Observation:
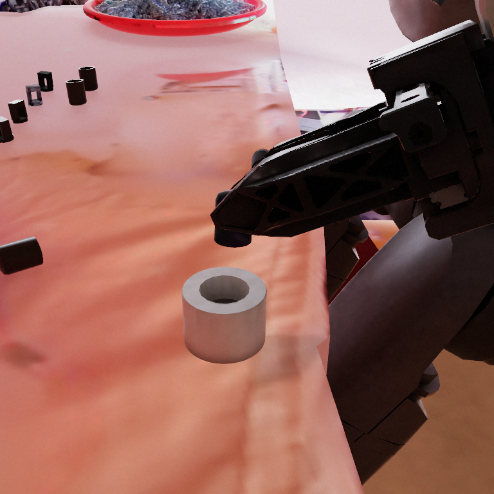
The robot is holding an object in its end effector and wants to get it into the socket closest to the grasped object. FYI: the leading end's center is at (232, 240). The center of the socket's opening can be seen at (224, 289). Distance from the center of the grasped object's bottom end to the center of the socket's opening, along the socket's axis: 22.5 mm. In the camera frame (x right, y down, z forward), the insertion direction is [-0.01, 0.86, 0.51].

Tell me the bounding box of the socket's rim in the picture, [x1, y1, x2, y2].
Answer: [199, 275, 249, 303]

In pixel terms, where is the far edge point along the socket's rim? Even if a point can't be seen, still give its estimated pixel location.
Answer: (224, 275)

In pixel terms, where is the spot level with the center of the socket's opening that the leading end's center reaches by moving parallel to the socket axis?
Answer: (232, 287)

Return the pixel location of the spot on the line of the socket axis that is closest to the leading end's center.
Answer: (224, 241)

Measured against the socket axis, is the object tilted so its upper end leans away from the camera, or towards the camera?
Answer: away

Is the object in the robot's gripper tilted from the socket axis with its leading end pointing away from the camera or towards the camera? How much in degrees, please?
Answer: 7.0 deg towards
